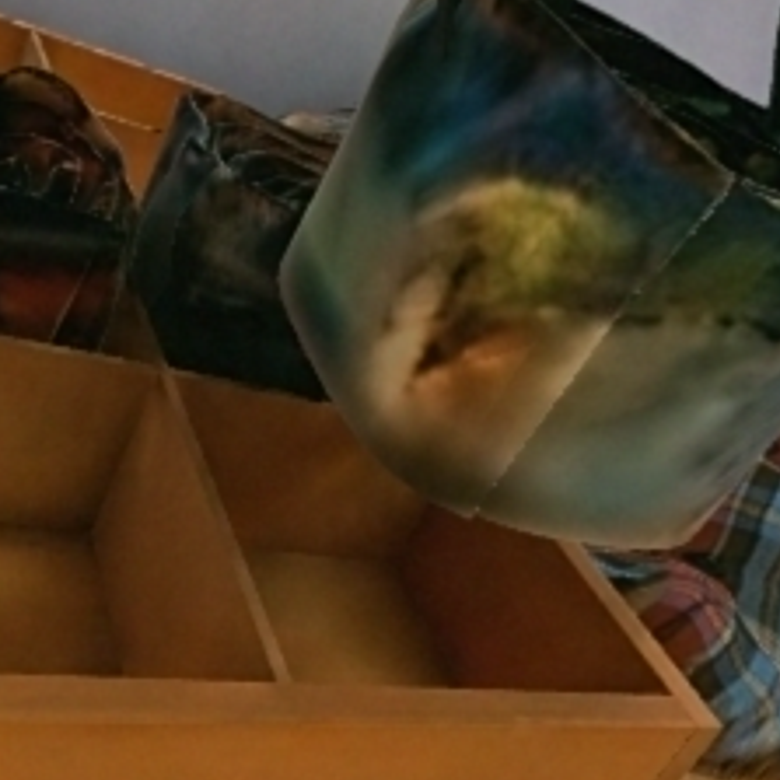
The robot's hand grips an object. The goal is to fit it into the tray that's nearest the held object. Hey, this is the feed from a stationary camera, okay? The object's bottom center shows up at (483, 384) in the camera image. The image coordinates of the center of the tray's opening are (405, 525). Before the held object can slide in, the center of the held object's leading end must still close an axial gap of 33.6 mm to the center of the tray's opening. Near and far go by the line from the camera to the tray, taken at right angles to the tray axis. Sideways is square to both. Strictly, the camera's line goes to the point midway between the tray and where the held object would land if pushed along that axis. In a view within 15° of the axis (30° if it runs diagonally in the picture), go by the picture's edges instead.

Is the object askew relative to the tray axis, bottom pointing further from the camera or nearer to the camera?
further
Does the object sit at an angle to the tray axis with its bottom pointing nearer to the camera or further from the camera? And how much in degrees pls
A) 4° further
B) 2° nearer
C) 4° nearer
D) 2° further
A
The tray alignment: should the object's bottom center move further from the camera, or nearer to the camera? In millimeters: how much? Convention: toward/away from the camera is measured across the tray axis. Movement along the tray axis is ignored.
nearer, 0.3 mm
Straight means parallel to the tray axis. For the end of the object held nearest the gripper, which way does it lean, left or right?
right
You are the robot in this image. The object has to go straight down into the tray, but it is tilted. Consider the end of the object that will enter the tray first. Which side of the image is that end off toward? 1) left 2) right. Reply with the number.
1
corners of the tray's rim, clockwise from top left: (170, 373), (470, 431), (674, 699), (294, 687)
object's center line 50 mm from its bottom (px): (637, 150)
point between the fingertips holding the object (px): (684, 162)
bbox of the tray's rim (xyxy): [170, 373, 674, 699]
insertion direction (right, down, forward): [-0.41, 0.84, 0.36]
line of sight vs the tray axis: 61°
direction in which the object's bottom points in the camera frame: [-0.42, 0.79, 0.44]
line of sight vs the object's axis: 65°
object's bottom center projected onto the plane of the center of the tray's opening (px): (403, 523)
